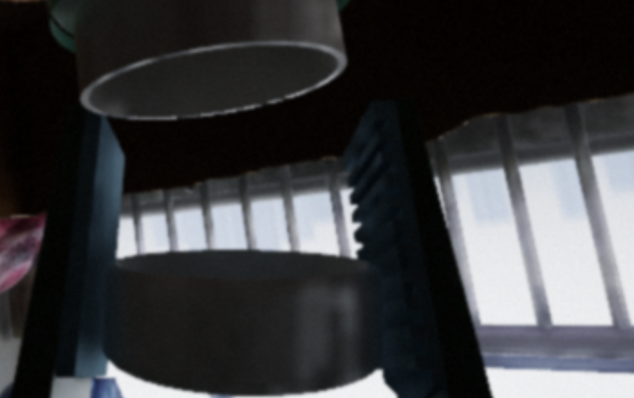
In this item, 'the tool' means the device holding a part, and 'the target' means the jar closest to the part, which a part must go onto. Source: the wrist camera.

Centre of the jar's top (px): (212, 89)
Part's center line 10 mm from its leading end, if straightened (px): (246, 315)

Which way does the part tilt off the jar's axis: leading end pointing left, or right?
Right

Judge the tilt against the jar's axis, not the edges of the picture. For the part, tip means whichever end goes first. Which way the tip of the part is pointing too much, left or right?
It points too much to the right.
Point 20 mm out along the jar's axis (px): (230, 210)
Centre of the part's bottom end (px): (238, 260)

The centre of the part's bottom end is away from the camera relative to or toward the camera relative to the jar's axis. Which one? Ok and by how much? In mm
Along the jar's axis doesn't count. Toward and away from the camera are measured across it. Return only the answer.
Away, 16.5 mm

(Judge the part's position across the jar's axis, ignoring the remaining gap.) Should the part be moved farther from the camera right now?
No
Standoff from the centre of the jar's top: 29.5 mm
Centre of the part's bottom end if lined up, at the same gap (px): (238, 271)
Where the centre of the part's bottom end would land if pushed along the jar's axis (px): (217, 109)
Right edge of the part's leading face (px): (375, 261)
